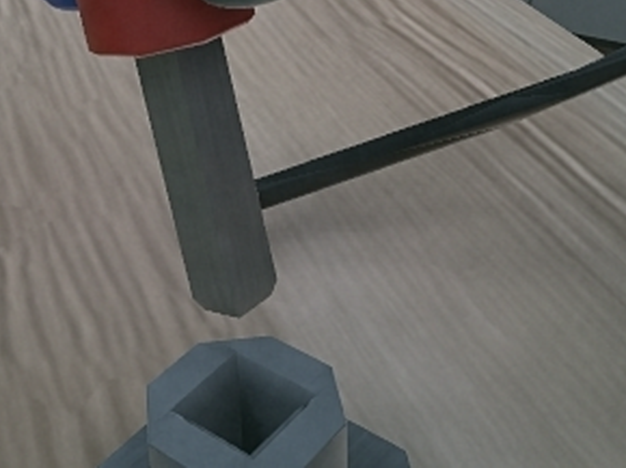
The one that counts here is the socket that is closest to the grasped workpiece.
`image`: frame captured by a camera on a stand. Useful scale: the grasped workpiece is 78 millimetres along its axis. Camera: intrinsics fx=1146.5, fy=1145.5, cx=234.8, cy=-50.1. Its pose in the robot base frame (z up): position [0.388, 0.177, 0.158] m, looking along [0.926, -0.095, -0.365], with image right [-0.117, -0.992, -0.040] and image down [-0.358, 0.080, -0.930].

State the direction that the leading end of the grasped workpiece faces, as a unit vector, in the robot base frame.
[-0.23, -0.15, -0.96]

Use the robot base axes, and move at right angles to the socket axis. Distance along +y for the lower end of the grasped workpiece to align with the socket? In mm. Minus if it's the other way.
0

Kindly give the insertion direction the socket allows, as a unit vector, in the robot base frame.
[0.00, 0.00, -1.00]

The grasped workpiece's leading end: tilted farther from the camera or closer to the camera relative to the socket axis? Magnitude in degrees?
13° closer
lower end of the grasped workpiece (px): [238, 304]
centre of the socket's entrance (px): [243, 402]
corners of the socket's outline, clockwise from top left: [175, 410], [237, 355], [311, 395], [251, 455]
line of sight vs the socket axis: 47°
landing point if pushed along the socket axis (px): [243, 401]
